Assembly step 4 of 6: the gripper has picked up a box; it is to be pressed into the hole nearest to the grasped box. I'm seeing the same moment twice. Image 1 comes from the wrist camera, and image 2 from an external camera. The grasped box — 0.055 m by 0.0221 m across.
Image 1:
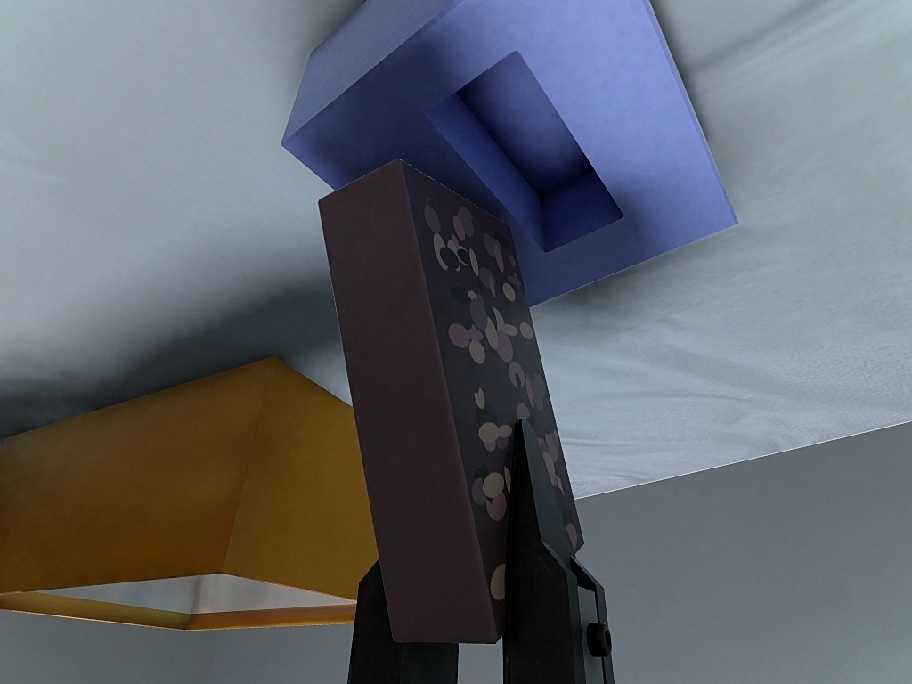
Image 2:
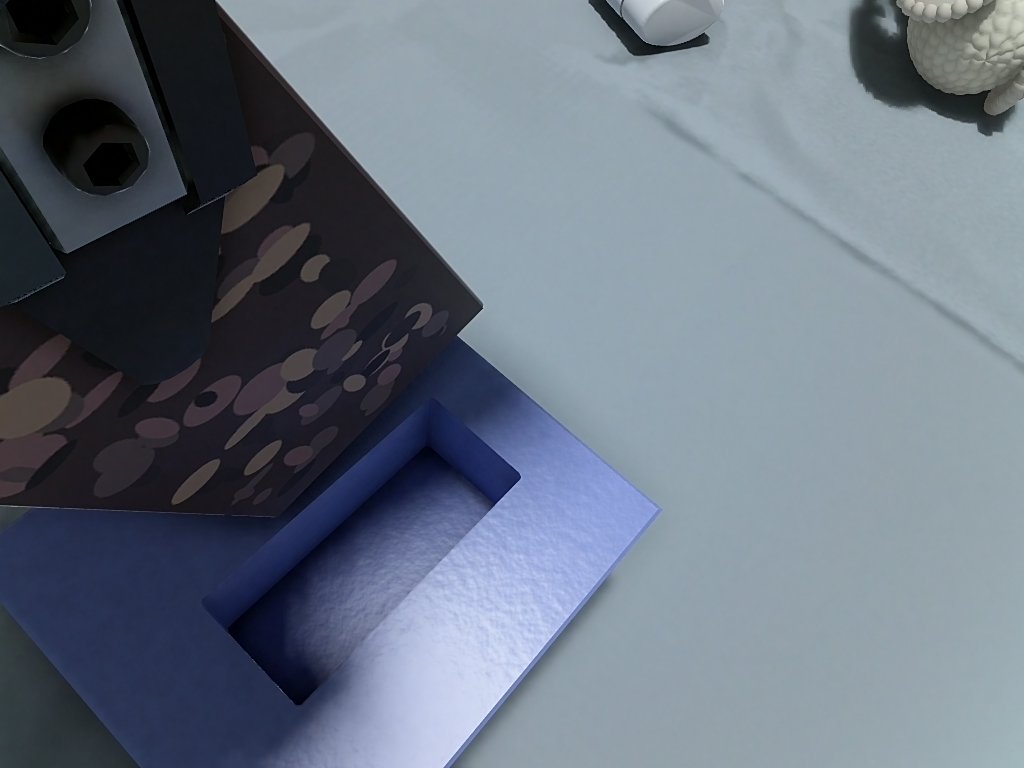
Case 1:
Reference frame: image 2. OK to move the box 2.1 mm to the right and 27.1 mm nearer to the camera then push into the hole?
Not yet. Swing the box's rear end 23 degrees to the right and 14 degrees further from the camera, pivoting on its leading end. Twist it 5 degrees anticlockwise, as seen from its rear end. Then make that move, and push it straight in.
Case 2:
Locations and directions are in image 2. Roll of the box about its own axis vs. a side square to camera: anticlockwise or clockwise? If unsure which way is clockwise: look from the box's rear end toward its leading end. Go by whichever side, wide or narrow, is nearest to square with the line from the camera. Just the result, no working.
Clockwise
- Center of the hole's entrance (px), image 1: (533, 170)
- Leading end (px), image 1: (427, 213)
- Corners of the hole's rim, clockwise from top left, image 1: (423, 114), (516, 48), (624, 216), (545, 253)
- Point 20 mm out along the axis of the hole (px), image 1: (538, 225)
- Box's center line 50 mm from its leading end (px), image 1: (468, 412)
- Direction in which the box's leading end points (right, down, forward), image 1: [-0.20, -0.97, 0.16]
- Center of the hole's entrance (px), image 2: (372, 534)
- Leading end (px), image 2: (344, 373)
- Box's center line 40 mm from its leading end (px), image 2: (219, 313)
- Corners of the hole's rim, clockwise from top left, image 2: (198, 602), (432, 396), (523, 476), (297, 708)
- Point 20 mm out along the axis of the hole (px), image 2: (369, 498)
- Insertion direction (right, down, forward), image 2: [-0.14, 0.48, 0.87]
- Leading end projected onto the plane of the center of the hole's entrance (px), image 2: (348, 408)
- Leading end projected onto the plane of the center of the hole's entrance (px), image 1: (430, 174)
